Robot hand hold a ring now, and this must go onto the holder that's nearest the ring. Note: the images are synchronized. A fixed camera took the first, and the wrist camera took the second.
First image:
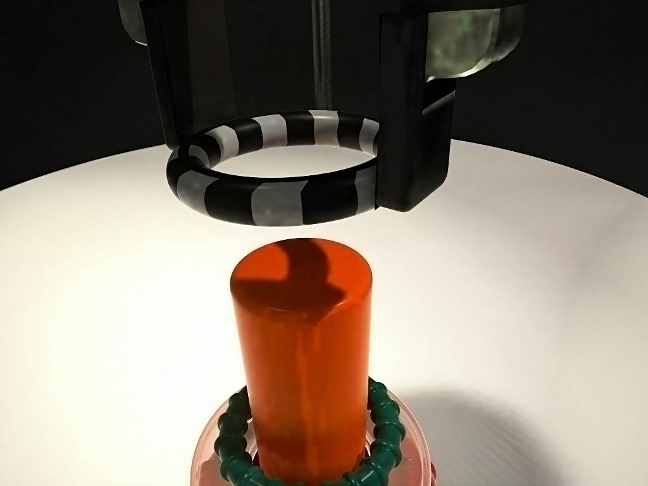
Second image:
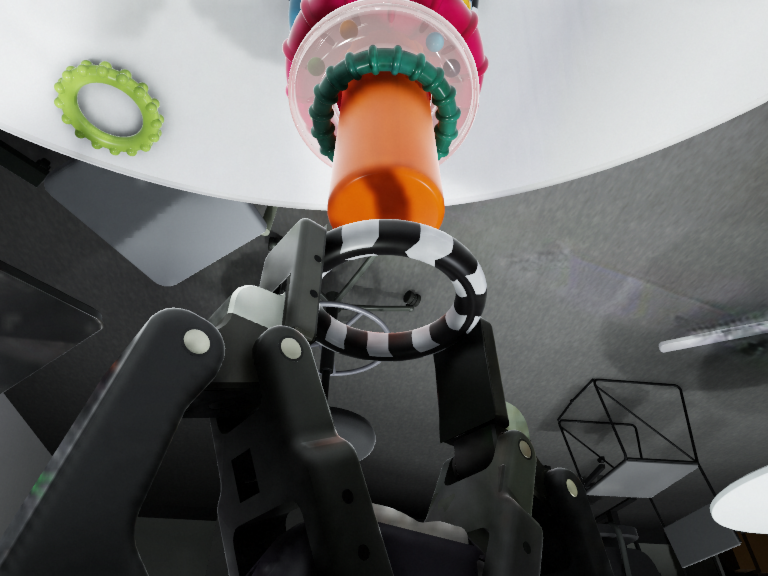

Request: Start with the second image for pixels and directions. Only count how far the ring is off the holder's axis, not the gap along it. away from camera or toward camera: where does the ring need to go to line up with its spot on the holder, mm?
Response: toward camera, 2.2 mm
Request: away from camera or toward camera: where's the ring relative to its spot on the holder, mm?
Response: away from camera, 2.2 mm
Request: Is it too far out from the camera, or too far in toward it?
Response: Too far out from the camera, 2.2 mm.
